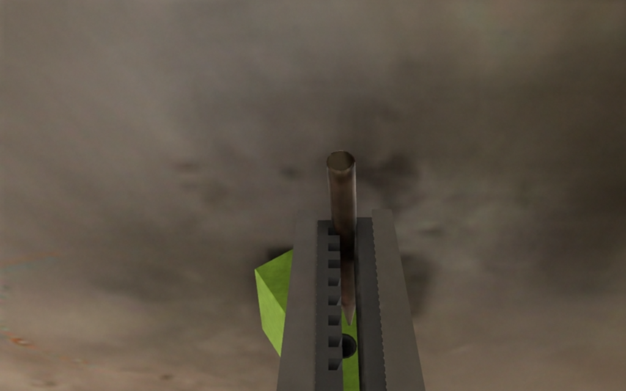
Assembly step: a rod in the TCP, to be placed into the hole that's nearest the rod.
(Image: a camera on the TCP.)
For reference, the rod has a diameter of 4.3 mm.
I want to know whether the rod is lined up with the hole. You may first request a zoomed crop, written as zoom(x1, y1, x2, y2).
zoom(270, 221, 440, 391)
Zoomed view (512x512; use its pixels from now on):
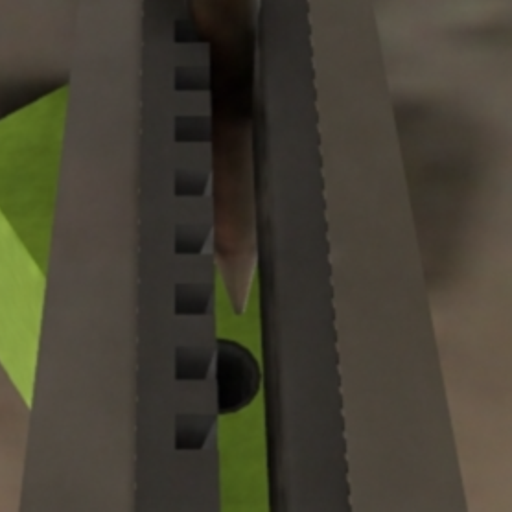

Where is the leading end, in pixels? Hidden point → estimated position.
(238, 310)

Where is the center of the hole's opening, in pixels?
(219, 375)

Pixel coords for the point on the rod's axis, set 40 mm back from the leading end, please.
(225, 60)

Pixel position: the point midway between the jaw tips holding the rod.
(223, 53)

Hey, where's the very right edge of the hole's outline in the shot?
(255, 378)

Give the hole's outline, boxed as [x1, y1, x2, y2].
[183, 343, 255, 408]

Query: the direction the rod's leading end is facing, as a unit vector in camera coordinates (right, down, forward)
[0.07, 0.54, 0.84]

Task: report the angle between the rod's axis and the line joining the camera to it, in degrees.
22°

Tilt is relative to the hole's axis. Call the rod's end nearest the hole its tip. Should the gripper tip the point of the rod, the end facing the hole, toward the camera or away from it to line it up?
Toward the camera

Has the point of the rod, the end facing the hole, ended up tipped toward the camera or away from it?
Away from it

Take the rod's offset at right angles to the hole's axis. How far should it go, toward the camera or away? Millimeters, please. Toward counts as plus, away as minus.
+4 mm

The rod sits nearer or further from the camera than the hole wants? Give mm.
Further, 4 mm.

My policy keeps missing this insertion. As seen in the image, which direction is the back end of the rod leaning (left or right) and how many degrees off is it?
Left, 3 degrees

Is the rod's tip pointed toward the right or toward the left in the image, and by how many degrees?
Toward the right, 3°
